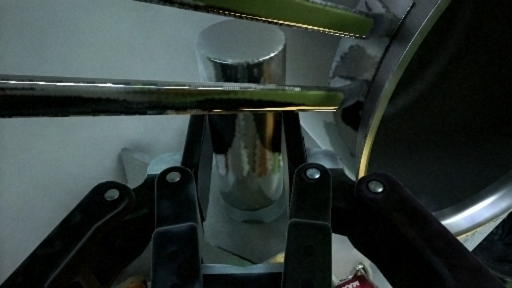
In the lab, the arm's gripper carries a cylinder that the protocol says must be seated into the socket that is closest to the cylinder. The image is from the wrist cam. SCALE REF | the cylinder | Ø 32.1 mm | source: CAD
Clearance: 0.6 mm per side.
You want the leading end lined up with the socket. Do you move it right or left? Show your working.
Leading end at [250, 185], socket at [254, 198]
Gap along the axis ≈ 5.1 mm
Pushed straight in, it lands at [250, 192]
Its miss has a component of 3.6 px left
Scale that way ≈ 1.97 px/mm
Offset = 3.6 / 1.97 = 1.8 mm
So: Right
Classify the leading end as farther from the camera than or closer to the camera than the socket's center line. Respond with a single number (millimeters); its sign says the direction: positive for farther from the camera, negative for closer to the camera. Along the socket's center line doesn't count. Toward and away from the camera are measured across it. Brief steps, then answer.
Leading end at [250, 185], socket at [254, 198]
Gap along the axis ≈ 5.1 mm
Pushed straight in, it lands at [250, 192]
Its miss has a component of 5.4 px farther from the camera
Scale that way ≈ 1.41 px/mm
Offset = 5.4 / 1.41 = 3.8 mm
So: +3.8
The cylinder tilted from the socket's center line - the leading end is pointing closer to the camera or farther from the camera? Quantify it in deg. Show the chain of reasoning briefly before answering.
If it were straight, the cylinder would be seen about 46° from end-on
It's seen about 39° from end-on
Its back end leans 46 - 39 = 7° closer to the camera, so its leading end points farther from the camera
So: 7° farther
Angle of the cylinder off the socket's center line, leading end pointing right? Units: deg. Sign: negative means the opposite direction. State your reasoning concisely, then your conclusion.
Leading end at [250, 185]
50 mm back along its center line: [245, 108]
If it were straight, that would be at [254, 99]
The difference has a component of 7.9 px left
At about 2.41 px/mm, that's 7.9 / 2.41 = 3.3 mm
Its back end leans asin(3.3 / 50) = 4° that way, so its leading end points right
So: +4
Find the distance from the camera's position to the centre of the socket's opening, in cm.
18.8 cm
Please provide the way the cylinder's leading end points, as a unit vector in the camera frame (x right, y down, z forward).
[0.03, 0.71, 0.70]
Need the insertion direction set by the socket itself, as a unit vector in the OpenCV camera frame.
[-0.03, 0.79, 0.61]
